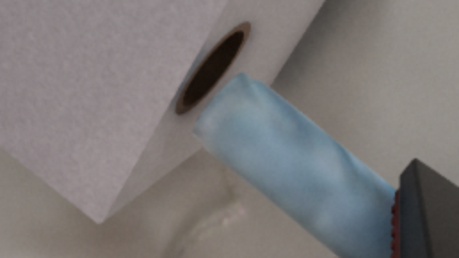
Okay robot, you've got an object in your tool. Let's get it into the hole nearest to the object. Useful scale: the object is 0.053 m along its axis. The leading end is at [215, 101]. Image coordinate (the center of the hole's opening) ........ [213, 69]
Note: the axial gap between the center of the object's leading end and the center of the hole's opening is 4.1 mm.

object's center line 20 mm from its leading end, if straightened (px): [305, 172]
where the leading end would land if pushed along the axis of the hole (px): [197, 86]
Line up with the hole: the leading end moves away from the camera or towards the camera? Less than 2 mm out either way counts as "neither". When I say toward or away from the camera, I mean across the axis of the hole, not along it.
neither
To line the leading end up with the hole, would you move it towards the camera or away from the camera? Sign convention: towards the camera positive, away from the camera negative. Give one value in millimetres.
-1.0
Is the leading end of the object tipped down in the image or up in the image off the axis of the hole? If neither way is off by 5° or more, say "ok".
ok
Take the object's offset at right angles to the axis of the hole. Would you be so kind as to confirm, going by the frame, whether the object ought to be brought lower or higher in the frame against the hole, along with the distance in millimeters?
Higher, 4.2 mm
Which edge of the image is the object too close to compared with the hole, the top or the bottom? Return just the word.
bottom
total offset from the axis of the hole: 4.3 mm
